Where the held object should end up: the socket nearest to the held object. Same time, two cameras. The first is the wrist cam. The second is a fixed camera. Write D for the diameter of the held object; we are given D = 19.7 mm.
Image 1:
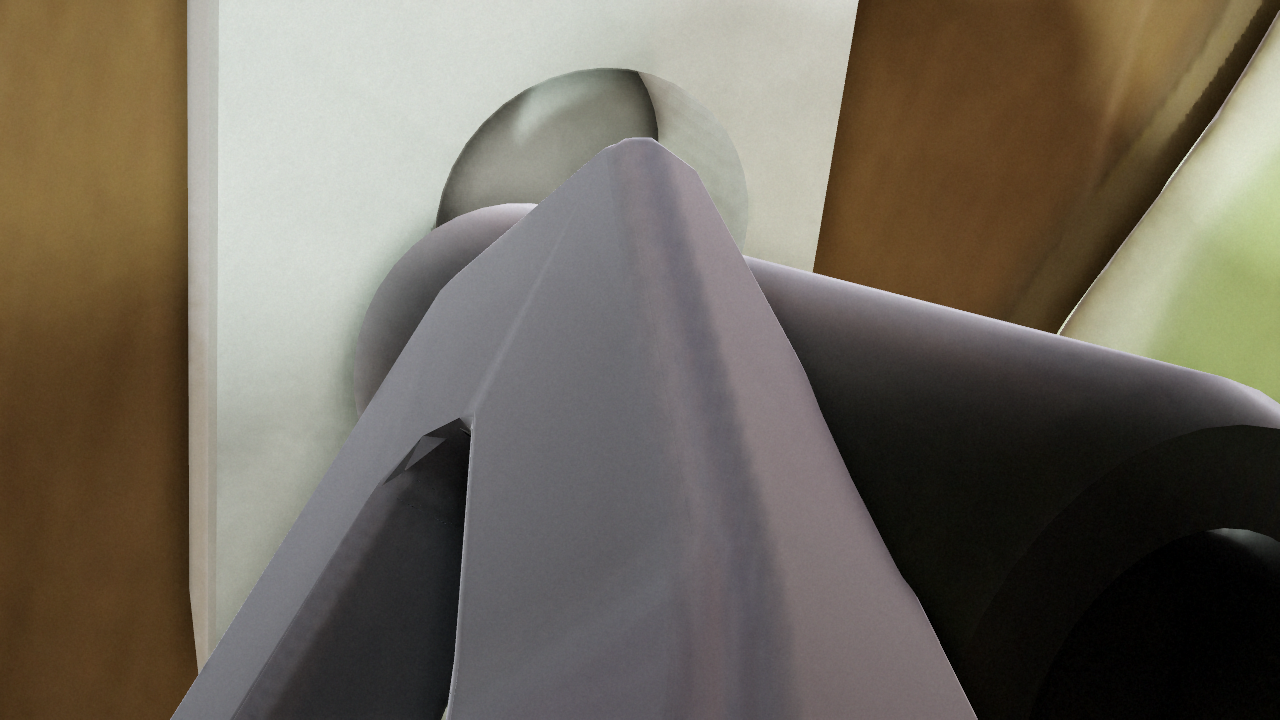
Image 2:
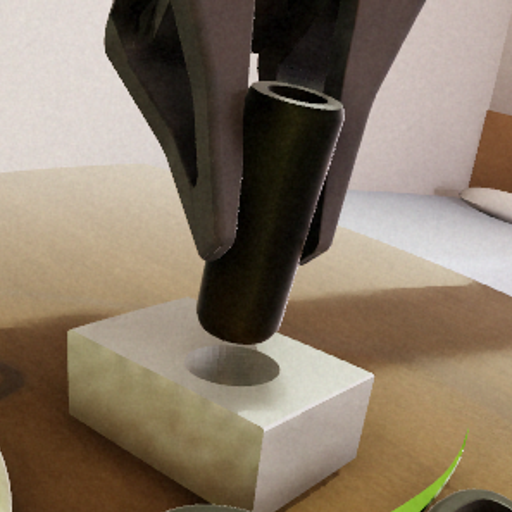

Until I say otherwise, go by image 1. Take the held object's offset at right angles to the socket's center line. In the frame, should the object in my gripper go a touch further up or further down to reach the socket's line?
up

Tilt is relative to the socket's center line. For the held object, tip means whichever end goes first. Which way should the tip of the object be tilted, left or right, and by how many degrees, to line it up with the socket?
Right, 7 degrees

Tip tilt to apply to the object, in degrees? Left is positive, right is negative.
-7°

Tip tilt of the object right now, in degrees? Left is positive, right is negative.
+7°

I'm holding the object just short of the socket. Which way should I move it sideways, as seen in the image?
Right.

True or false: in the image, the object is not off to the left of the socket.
False

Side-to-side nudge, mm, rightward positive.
8.1 mm

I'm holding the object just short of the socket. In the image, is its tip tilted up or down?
Down
